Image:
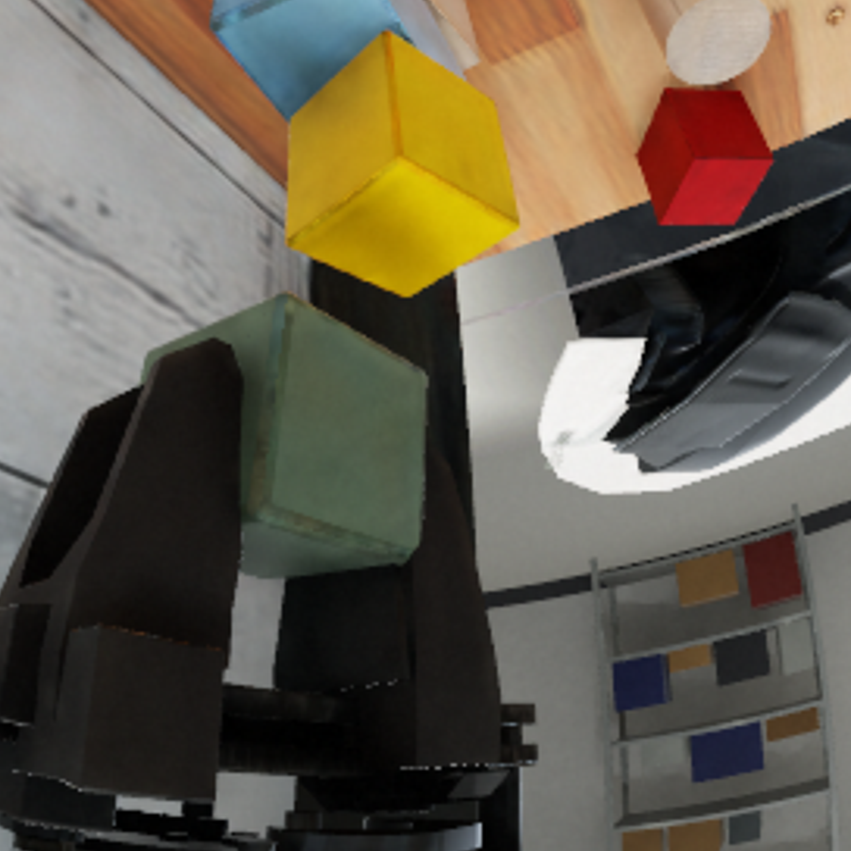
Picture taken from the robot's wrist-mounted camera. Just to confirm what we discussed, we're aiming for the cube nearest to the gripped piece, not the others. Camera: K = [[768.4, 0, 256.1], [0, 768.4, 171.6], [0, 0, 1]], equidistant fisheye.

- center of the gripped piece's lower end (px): [284, 360]
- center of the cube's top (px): [403, 239]
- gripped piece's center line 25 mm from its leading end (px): [264, 529]
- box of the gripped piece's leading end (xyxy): [142, 283, 431, 414]
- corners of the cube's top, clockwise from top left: [281, 248], [398, 157], [525, 228], [407, 302]
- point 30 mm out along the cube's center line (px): [416, 412]
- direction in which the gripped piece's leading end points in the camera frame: [0.12, -0.76, 0.64]
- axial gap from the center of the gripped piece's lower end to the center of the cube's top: 22.3 mm
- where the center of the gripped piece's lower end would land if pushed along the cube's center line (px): [288, 234]
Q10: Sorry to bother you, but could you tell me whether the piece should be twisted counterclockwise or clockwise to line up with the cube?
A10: Counterclockwise
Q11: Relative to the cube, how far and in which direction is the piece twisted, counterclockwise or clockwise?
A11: It's twisted 8° clockwise.
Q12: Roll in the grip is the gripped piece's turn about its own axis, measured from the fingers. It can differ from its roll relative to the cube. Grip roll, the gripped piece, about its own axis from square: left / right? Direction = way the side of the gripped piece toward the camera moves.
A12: right
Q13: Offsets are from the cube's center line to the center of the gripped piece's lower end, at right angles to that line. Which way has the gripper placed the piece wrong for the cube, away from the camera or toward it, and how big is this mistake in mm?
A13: Toward the camera, 2.3 mm.
